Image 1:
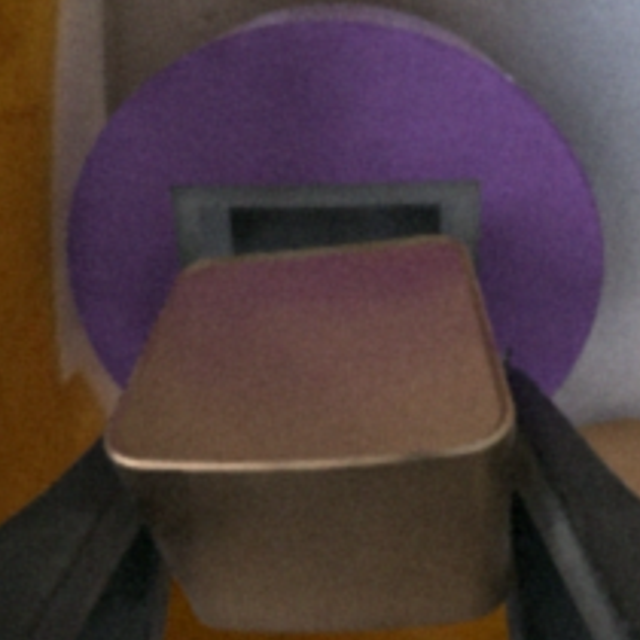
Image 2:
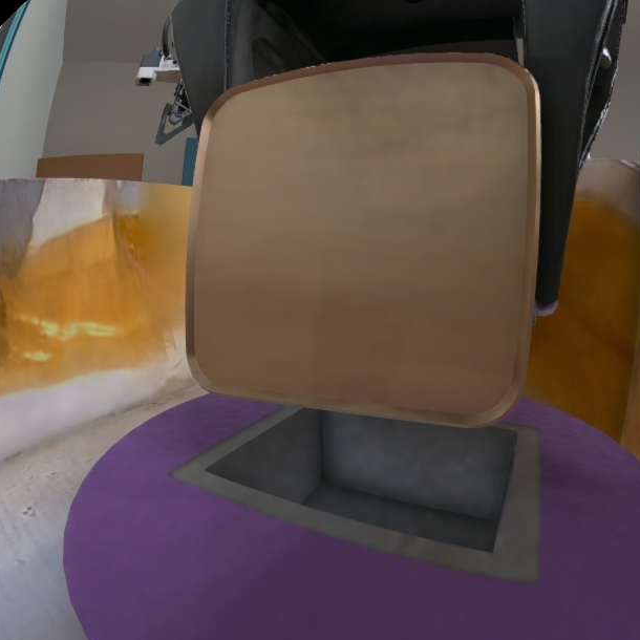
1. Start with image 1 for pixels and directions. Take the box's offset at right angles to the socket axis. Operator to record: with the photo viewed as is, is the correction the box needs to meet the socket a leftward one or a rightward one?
Leftward

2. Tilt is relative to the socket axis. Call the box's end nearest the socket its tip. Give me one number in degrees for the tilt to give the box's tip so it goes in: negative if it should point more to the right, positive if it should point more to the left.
-2°

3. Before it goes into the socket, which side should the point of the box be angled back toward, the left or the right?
It should be angled back toward the right.

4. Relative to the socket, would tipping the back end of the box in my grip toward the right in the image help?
No

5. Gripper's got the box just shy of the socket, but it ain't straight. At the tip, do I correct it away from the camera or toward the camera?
Away

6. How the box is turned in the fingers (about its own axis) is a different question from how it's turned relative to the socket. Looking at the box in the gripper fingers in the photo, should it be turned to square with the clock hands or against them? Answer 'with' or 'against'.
with

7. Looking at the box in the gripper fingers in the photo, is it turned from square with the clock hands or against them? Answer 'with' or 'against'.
against

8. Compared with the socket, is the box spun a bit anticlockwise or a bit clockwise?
anticlockwise

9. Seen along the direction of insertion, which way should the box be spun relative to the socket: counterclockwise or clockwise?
It should be spun clockwise.
